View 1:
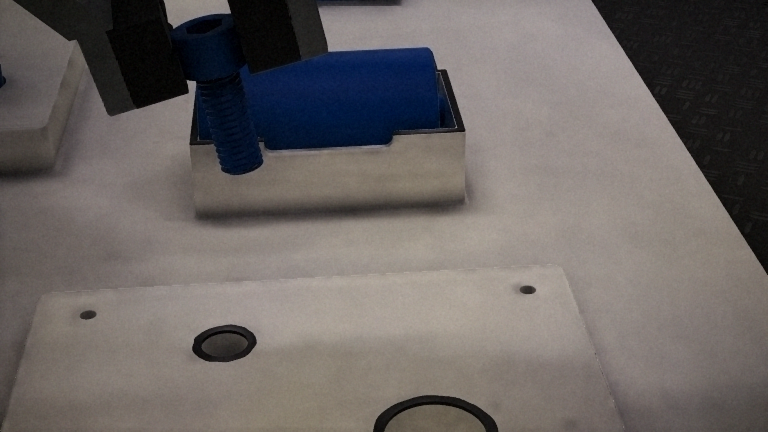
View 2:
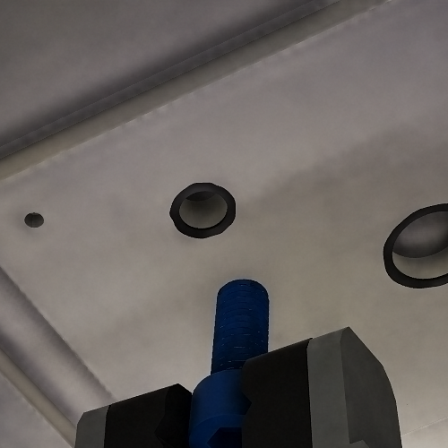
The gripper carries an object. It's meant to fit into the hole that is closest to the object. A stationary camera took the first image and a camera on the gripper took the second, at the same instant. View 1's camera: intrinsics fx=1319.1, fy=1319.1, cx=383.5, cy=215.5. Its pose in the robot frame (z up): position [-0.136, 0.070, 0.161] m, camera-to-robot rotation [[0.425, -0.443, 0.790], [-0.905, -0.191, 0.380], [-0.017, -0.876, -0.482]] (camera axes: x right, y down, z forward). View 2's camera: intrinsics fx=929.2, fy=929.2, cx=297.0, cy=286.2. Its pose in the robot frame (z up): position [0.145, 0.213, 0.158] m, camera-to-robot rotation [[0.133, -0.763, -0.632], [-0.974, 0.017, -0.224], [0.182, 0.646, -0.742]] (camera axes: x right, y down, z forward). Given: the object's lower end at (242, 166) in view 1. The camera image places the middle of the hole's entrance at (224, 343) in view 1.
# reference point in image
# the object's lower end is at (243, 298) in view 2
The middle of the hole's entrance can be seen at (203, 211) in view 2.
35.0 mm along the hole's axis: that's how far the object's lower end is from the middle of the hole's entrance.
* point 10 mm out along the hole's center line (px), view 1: (220, 299)
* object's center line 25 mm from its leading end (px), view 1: (208, 42)
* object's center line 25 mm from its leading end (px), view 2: (236, 426)
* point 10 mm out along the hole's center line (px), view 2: (209, 243)
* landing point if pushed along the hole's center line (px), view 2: (216, 172)
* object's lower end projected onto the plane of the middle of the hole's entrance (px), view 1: (254, 322)

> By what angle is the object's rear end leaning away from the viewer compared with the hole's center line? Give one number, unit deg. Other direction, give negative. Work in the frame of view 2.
1.3

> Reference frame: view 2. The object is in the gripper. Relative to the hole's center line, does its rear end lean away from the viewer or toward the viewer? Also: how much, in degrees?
away, 1.3 degrees

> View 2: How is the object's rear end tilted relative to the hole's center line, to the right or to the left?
left

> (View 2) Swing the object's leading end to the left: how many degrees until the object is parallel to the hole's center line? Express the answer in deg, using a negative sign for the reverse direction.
10.3

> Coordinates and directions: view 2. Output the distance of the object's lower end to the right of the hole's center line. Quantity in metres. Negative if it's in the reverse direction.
0.0038

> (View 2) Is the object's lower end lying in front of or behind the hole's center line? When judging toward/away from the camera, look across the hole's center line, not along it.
in front
